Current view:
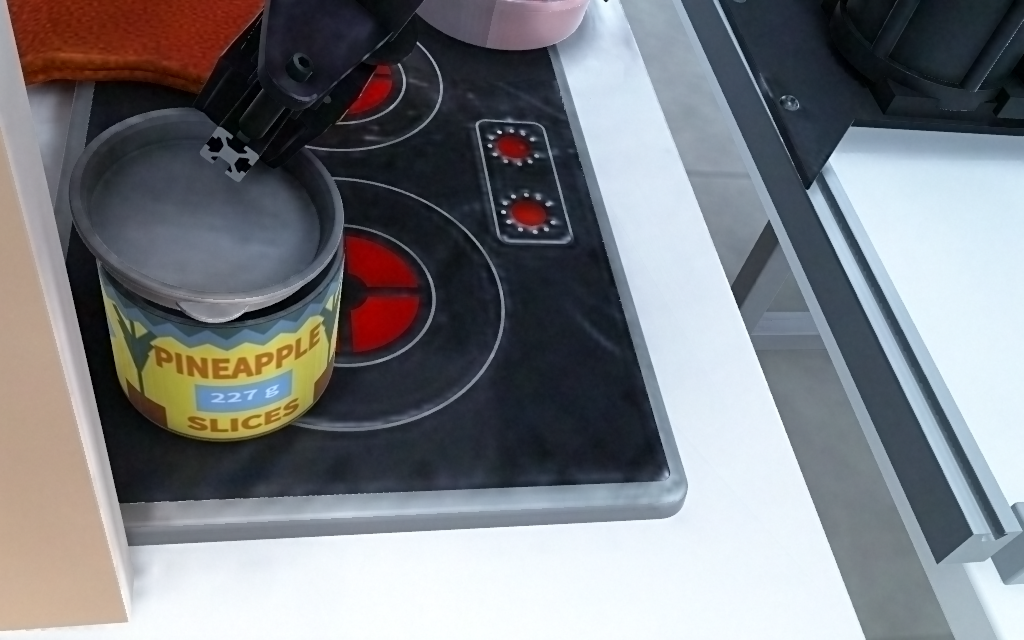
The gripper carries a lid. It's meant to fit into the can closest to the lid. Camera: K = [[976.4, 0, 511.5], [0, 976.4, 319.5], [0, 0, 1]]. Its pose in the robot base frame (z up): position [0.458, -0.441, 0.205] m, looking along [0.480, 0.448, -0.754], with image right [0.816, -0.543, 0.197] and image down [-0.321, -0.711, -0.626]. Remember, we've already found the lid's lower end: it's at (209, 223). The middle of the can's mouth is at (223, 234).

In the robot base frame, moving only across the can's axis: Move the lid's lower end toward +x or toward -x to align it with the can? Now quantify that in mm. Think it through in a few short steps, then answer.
Move to the right ≈ 3.5 mm, along [0.93, -0.36, 0.00]
Move further from the camera ≈ 3.2 mm, along [0.36, 0.93, 0.00]
x: 3.5 × 0.93 + 3.2 × 0.36 = 4.4 mm
Final answer: +x, 4.4 mm

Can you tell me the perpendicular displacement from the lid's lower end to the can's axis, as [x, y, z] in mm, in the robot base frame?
[4.4, 1.7, 0.0]

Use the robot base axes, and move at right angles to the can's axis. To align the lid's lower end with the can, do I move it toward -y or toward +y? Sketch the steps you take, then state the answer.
Move to the right ≈ 3.5 mm, along [0.93, -0.36, 0.00]
Move further from the camera ≈ 3.2 mm, along [0.36, 0.93, 0.00]
y: 3.5 × -0.36 + 3.2 × 0.93 = 1.7 mm
Final answer: +y

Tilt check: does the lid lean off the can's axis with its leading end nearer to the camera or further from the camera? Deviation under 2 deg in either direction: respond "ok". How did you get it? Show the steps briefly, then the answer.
If it were straight, the lid would be seen about 44° from end-on
It's seen about 43° from end-on
Its top leans 44 - 43 = 1° nearer to the camera, so its leading end points further from the camera
Final answer: ok

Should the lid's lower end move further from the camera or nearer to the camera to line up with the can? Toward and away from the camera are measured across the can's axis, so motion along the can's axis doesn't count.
Further

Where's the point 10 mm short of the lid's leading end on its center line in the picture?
(213, 196)

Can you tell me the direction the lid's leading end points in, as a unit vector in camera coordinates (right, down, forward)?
[-0.32, 0.60, 0.73]

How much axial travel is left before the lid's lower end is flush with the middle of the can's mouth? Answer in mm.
7.2 mm

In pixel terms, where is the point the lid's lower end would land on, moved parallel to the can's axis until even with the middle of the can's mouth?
(210, 243)

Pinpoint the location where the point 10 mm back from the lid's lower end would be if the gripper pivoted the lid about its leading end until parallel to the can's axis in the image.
(207, 195)
